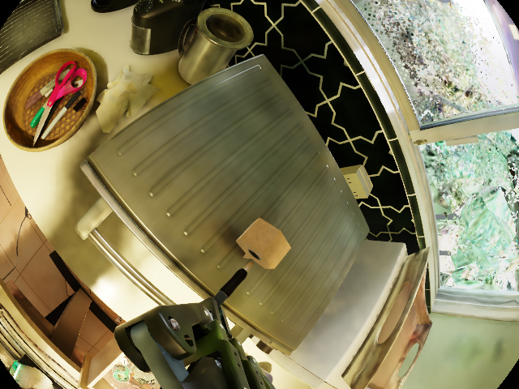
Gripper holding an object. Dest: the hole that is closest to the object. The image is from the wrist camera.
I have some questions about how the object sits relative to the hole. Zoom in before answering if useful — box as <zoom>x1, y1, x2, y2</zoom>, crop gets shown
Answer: <zoom>200, 220, 300, 320</zoom>
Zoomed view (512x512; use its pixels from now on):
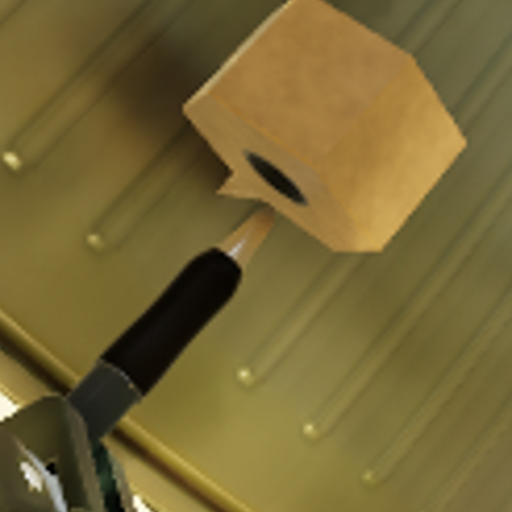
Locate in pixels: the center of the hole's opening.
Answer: (275, 178)
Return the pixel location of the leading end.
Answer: (271, 210)
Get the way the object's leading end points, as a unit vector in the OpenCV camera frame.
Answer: [0.54, -0.45, 0.71]
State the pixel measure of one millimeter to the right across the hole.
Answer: 5.1
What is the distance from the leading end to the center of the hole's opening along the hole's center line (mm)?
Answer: 4.9
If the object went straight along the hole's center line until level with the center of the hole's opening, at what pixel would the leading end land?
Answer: (287, 192)
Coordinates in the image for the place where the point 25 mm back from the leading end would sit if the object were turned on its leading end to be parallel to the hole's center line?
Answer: (187, 303)
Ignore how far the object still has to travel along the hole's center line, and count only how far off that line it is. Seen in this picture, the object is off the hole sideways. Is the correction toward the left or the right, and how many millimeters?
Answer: Toward the left, 3.7 mm
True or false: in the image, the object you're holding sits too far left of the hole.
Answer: False
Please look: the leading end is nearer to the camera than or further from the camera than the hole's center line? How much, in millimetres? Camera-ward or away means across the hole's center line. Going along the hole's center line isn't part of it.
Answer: Can't tell exactly from this view: probably between 3.0 mm nearer and 12.0 mm further. A closer look or another angle would help.
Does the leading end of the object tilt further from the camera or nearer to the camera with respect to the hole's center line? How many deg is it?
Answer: 20 degrees further
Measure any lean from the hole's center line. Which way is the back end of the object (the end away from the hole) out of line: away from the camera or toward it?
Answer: Toward it
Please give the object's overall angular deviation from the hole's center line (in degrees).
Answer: 20
